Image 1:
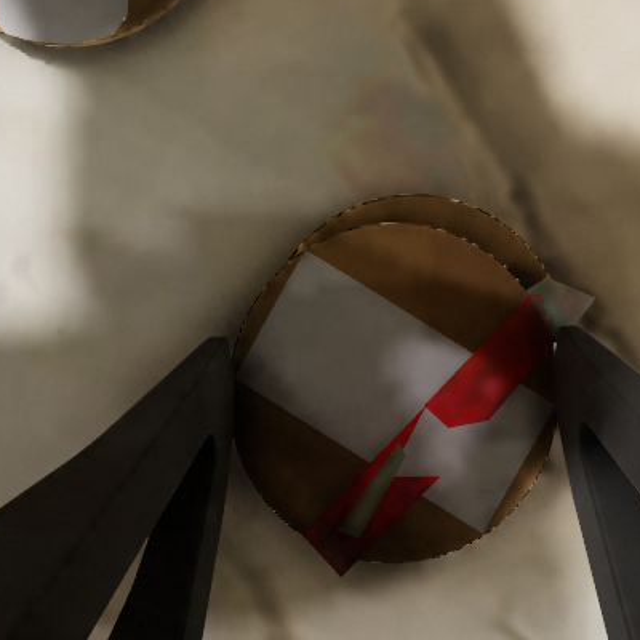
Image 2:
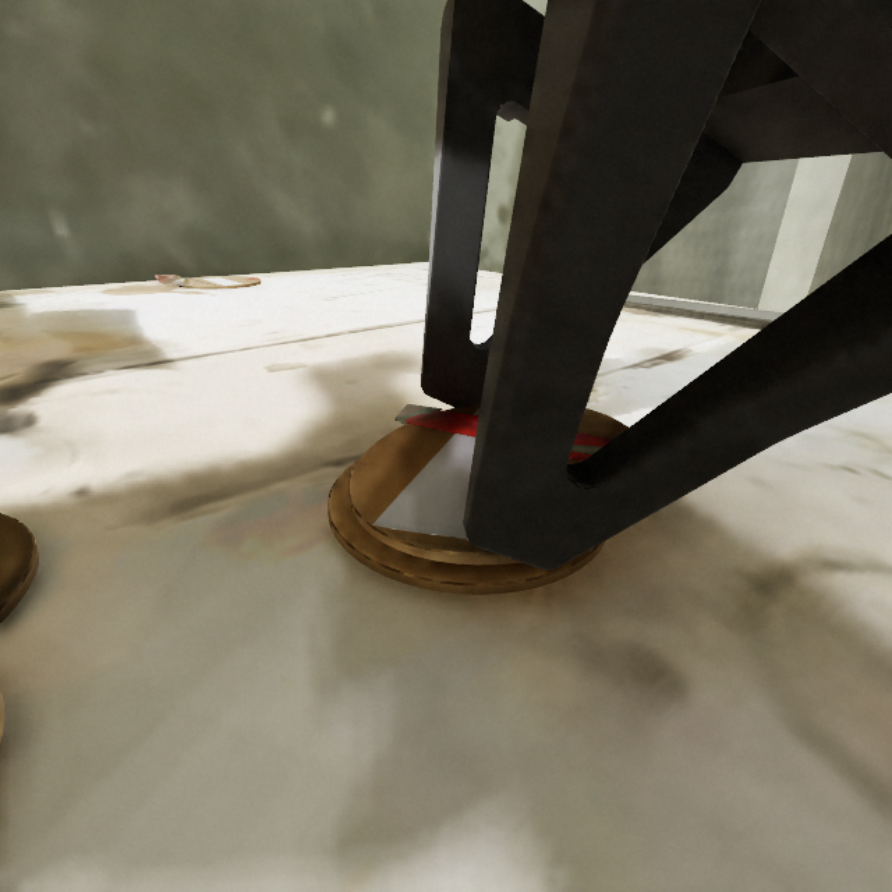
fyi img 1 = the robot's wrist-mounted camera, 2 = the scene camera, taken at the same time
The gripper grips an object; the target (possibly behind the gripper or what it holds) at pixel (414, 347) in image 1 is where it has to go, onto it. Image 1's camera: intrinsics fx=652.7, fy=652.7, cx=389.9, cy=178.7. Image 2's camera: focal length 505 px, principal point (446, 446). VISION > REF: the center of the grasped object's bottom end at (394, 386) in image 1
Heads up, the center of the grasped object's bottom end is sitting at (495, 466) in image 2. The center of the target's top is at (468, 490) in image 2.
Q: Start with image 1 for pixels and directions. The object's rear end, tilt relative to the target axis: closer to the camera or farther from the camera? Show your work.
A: If it were straight, the object would be seen about 20° from end-on
It's seen about 12° from end-on
Its rear end leans 20 - 12 = 8° closer to the camera, so its leading end points farther from the camera
So: closer
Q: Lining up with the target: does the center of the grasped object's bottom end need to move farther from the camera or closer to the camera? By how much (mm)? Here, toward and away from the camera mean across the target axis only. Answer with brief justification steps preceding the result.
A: Image 1: leading end at (394, 386), target at (414, 347)
Image 2: leading end at (495, 466), target at (468, 490)
Let g be the gap along the axis, d the offset away from image 1's camera, and s the offset to the right in image 1
s ≈ -4.6 mm
In image 1 it looks 5.5 mm out along the axis: 0.3 g + 0.95 d + 0.06 s = 5.5
In image 2 it looks 4.8 mm out along the axis: 0.86 g + 0.18 d + 0.48 s = 4.8
Solving: g = 7.4 mm, d = 3.8 mm
So: 3.8 mm closer
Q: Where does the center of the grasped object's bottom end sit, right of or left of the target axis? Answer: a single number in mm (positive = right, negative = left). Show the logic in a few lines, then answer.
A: Leading end at (394, 386), target at (414, 347)
Gap along the axis ≈ 7.3 mm
Pushed straight on, it lands at (393, 371)
Its miss has a component of 25.2 px left
Scale that way ≈ 5.5 px/mm
Offset = 25.2 / 5.5 = 4.6 mm
So: -4.6
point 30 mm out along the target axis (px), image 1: (430, 414)
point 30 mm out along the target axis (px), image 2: (474, 344)
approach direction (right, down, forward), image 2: [-0.02, 0.90, 0.43]
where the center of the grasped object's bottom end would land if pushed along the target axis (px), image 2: (493, 499)
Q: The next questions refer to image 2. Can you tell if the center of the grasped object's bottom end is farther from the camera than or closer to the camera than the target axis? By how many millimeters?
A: 2.9 mm closer
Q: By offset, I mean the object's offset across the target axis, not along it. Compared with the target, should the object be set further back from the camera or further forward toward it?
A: Further back
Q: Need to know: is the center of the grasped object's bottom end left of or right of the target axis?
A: right
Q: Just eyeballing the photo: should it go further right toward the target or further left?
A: It should go further left.
